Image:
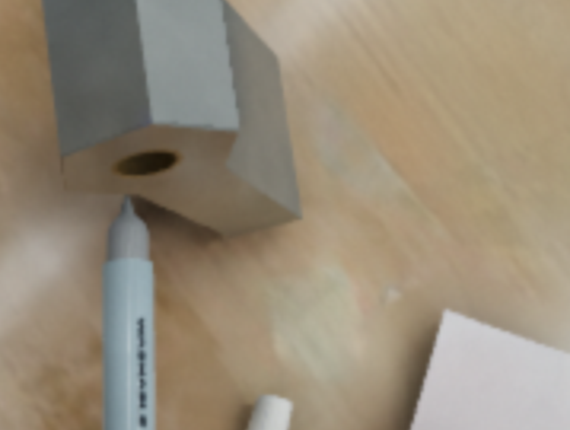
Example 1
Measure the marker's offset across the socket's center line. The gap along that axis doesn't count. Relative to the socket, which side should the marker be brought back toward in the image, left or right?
Right

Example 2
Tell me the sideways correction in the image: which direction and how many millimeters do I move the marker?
Right, 4.8 mm

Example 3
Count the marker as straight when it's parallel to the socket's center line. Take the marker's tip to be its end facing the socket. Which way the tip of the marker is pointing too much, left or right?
It points too much to the right.

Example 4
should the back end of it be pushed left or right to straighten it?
right

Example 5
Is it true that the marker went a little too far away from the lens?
Yes

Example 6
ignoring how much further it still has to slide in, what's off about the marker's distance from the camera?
it's too far

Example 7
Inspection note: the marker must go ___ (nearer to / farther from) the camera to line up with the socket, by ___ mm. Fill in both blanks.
Nearer to, 6.0 mm
